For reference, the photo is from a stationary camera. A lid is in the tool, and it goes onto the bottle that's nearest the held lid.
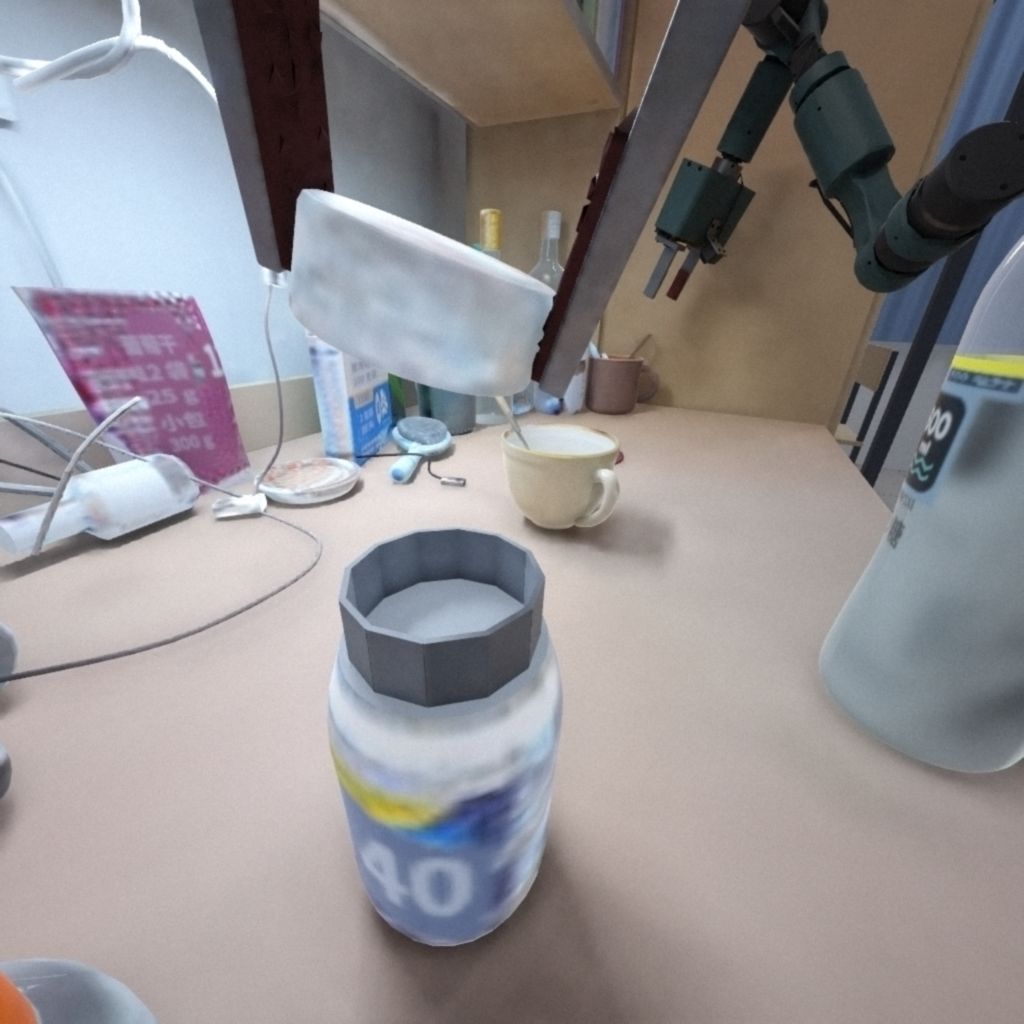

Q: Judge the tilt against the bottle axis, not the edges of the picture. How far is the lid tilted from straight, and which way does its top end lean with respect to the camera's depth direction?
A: 11 degrees, top end toward the camera
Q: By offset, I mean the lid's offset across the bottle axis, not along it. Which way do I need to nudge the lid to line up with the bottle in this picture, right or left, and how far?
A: Right, 3 mm
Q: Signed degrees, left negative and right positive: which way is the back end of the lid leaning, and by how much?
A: +17°
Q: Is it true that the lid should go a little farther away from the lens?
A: No
